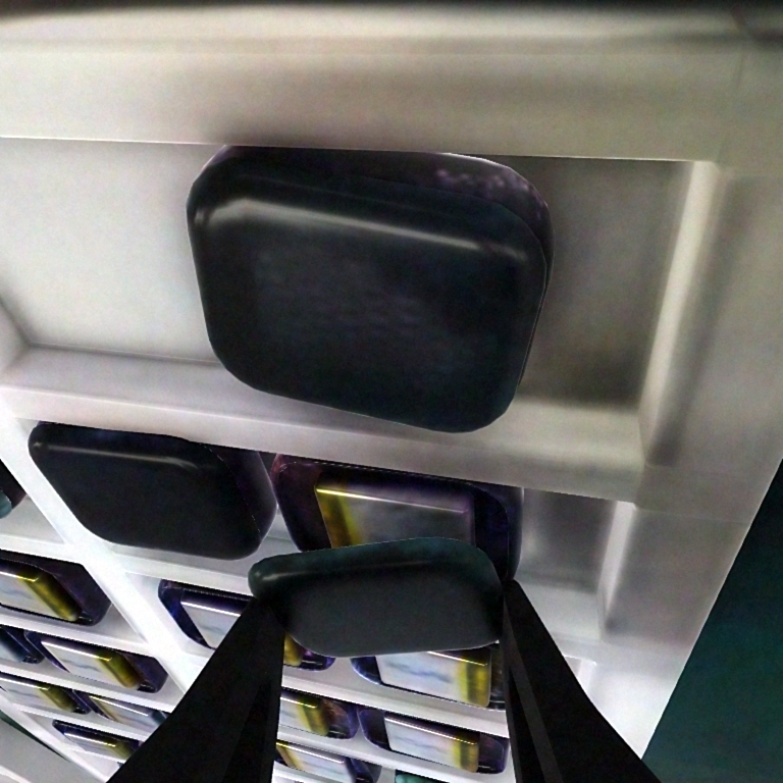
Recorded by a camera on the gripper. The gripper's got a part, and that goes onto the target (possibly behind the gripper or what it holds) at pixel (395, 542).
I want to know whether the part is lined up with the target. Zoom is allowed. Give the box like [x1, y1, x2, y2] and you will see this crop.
[200, 380, 590, 770]
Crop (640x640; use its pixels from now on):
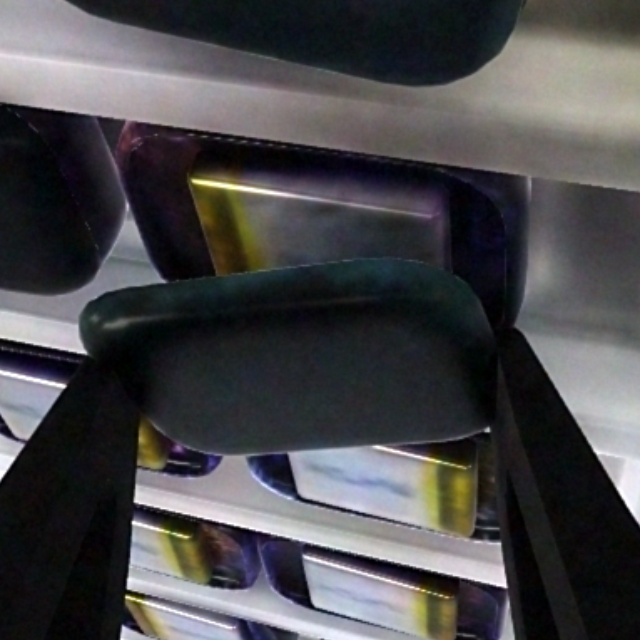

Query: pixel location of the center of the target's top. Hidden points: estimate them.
(320, 267)

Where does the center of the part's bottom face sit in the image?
(299, 359)

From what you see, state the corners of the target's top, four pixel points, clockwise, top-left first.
(180, 178), (442, 214), (448, 347), (221, 309)

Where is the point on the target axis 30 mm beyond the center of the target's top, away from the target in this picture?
(246, 530)

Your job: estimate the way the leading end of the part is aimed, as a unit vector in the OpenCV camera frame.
[0.06, -0.71, 0.70]

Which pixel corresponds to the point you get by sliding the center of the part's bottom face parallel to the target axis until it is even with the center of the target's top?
(315, 304)

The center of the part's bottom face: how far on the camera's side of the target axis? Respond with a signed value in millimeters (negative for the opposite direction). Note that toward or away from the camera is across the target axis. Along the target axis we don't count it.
-8

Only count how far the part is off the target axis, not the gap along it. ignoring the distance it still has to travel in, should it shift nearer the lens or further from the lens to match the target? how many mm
nearer the lens, 8 mm

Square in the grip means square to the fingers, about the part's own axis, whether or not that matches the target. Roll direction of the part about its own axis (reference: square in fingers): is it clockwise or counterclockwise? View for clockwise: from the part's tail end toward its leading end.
counterclockwise

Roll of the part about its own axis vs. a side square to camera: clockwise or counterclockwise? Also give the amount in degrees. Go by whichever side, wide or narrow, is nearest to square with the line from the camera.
21° counterclockwise

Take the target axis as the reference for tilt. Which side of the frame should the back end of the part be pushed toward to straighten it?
Left

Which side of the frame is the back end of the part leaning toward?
Right

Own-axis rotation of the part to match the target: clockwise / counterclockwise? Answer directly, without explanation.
clockwise
